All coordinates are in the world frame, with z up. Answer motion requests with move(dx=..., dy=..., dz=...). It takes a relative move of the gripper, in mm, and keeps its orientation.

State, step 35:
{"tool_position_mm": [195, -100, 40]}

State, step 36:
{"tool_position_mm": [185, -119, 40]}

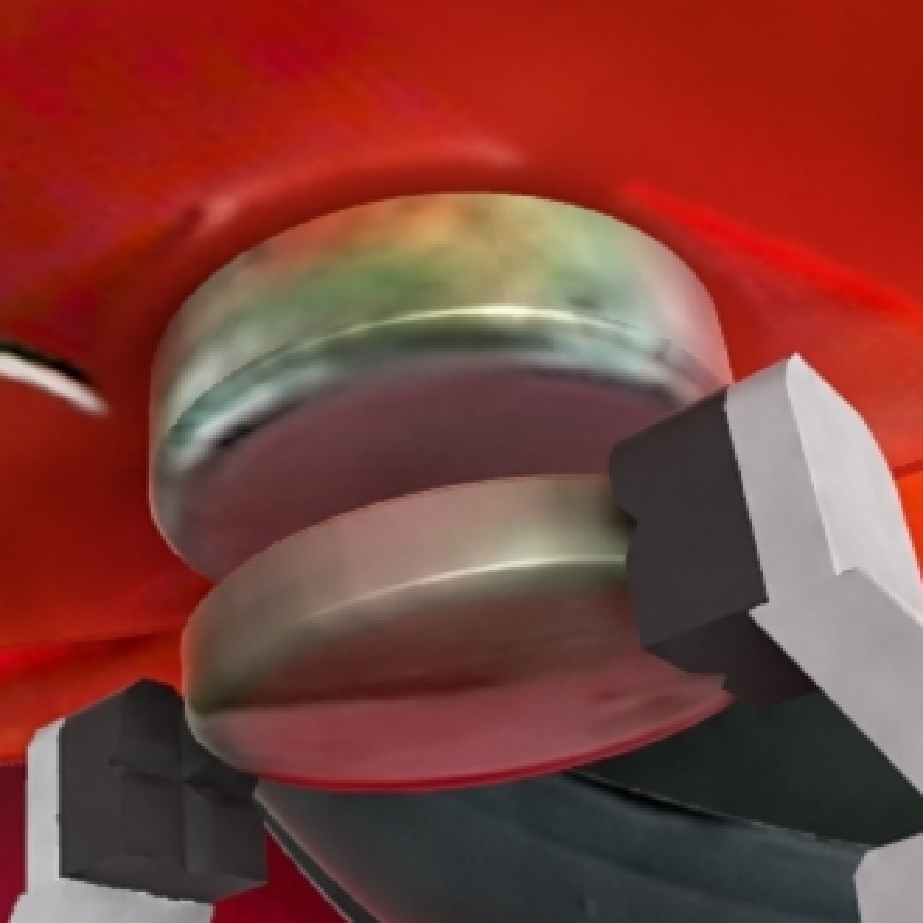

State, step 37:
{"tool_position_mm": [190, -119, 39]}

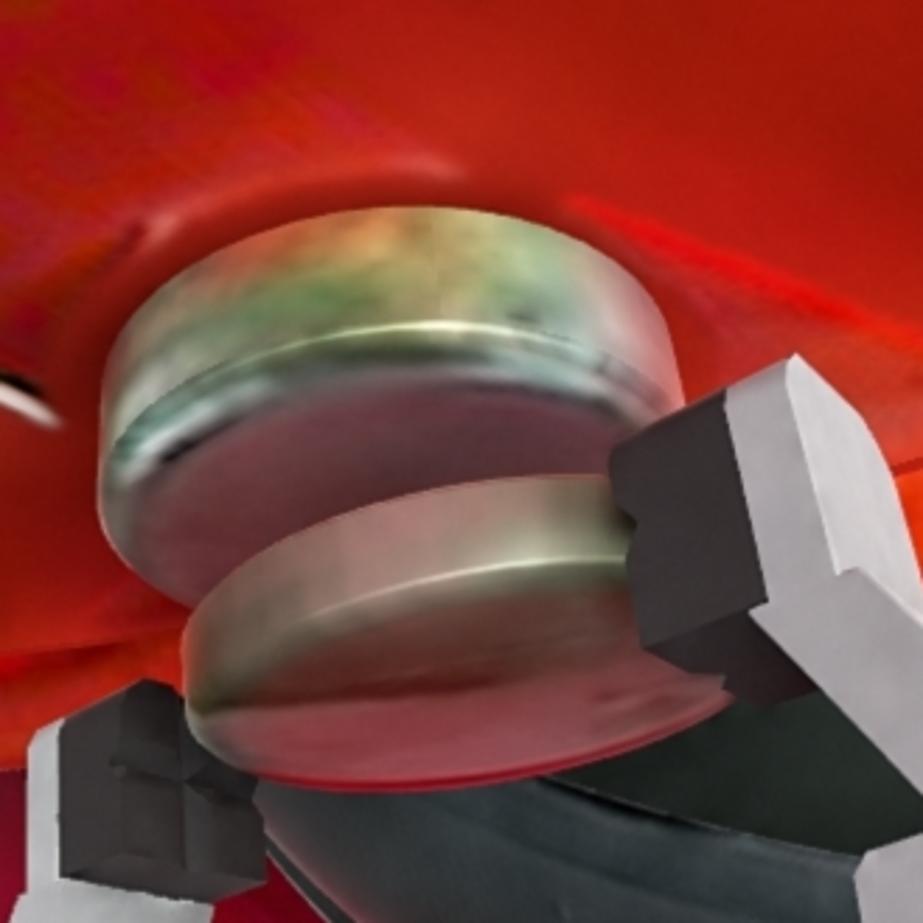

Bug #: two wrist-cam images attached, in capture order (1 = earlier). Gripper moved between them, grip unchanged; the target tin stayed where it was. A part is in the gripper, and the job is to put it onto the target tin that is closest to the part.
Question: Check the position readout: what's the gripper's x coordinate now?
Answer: 190
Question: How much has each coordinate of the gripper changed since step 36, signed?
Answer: [5, 0, -1]
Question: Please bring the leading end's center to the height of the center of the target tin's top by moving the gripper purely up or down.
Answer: move(dx=0, dy=0, dz=-12)
